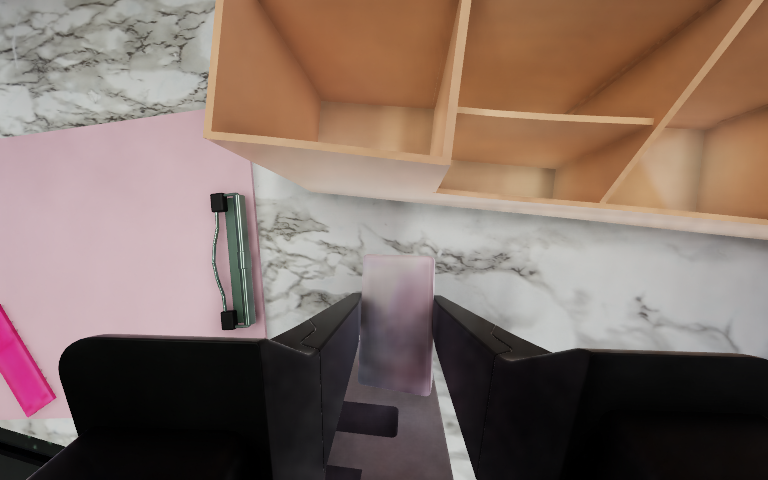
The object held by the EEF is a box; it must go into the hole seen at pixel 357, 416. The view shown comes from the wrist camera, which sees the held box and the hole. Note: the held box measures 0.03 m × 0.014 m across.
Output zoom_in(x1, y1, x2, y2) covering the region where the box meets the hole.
zoom_in(240, 230, 490, 480)
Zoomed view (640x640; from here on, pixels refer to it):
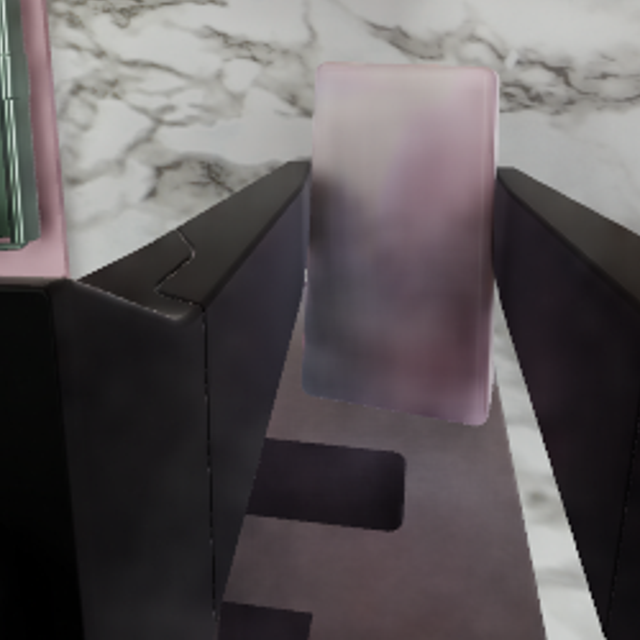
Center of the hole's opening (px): (301, 478)
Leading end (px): (397, 393)
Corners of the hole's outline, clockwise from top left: (218, 432), (406, 453), (402, 533), (181, 506)
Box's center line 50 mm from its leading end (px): (408, 88)
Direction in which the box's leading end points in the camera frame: [-0.04, 1.00, -0.08]
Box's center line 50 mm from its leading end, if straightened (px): (411, 90)
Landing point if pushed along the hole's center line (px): (394, 463)
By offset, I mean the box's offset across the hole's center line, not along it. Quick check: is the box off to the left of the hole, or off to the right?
It's off to the right.
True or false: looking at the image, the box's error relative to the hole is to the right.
True
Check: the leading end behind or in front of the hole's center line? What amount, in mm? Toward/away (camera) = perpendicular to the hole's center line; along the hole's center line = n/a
Behind, 4.2 mm
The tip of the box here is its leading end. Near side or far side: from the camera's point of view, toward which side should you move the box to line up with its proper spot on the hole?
Near side
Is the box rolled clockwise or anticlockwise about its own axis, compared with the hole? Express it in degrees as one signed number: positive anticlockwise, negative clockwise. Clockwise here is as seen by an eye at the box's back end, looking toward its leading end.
-10
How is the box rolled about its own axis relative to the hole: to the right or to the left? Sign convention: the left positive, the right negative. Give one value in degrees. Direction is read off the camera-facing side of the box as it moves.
10
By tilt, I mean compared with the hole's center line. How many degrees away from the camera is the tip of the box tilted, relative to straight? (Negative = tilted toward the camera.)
-6°
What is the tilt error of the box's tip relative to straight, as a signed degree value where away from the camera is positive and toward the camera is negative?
-6°
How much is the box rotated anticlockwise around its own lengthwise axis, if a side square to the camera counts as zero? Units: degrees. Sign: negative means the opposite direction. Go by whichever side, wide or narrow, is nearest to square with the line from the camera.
-11
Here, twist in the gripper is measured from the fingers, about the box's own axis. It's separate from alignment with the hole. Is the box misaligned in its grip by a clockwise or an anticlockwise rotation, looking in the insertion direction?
Clockwise
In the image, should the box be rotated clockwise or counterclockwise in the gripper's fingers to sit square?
counterclockwise
